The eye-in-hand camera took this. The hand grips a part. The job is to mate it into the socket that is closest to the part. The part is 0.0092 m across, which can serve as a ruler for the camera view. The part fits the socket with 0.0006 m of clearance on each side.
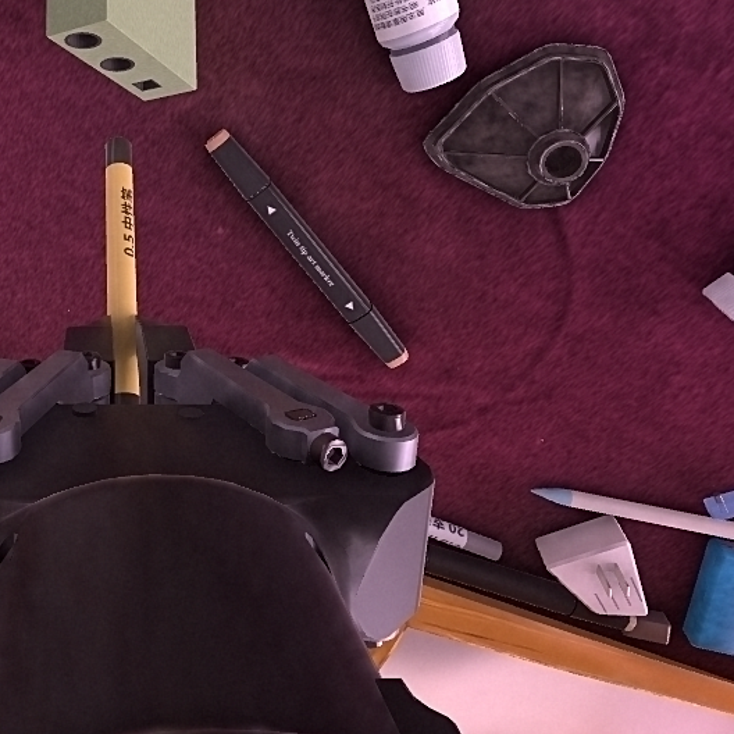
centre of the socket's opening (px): (117, 64)
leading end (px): (118, 143)
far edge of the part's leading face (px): (118, 151)
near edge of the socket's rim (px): (117, 58)
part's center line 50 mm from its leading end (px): (121, 266)
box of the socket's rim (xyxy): [103, 58, 131, 70]
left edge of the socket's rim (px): (103, 64)
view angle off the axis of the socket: 66°
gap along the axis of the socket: 31.9 mm
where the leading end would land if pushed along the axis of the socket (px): (117, 58)
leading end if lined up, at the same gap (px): (117, 148)

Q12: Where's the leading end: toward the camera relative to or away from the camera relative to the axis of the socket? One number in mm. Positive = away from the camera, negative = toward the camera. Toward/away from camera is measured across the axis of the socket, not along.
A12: -5.6

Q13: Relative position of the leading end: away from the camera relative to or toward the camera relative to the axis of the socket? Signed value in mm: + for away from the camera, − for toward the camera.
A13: -5.6

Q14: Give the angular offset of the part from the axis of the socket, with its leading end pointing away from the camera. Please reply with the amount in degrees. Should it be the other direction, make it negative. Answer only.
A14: 20

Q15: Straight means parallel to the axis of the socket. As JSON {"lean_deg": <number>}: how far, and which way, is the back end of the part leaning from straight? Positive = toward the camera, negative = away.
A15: {"lean_deg": 20}
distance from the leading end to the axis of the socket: 5.6 mm
